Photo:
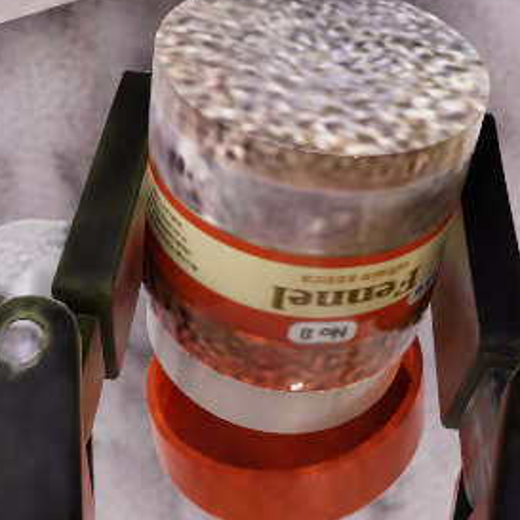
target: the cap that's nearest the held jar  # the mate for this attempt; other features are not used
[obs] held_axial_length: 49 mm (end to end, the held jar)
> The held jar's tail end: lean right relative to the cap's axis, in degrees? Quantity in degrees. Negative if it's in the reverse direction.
+13
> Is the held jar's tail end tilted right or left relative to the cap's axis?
Right
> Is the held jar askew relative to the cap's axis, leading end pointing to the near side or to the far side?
Far side
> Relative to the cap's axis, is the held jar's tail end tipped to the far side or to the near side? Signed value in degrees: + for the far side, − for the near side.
-11
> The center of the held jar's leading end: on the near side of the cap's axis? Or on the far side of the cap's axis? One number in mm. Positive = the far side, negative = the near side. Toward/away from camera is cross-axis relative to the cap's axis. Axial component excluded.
+0.7
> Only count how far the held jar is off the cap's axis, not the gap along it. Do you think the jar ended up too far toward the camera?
No
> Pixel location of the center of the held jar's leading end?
(275, 311)
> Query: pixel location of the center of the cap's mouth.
(282, 358)
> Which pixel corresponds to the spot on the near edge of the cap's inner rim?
(297, 469)
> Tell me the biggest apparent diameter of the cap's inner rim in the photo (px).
261
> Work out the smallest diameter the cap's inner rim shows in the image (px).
191
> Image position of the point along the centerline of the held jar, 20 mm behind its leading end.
(292, 213)
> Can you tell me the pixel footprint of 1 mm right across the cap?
6.3
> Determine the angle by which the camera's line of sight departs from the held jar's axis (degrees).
42
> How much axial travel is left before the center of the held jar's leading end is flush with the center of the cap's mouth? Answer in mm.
8.3 mm
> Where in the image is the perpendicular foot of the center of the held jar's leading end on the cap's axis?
(276, 314)
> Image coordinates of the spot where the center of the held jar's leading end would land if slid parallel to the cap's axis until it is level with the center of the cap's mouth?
(281, 355)
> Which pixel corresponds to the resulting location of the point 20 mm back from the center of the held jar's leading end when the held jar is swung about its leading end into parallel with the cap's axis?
(260, 199)
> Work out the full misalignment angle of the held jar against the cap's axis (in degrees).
17
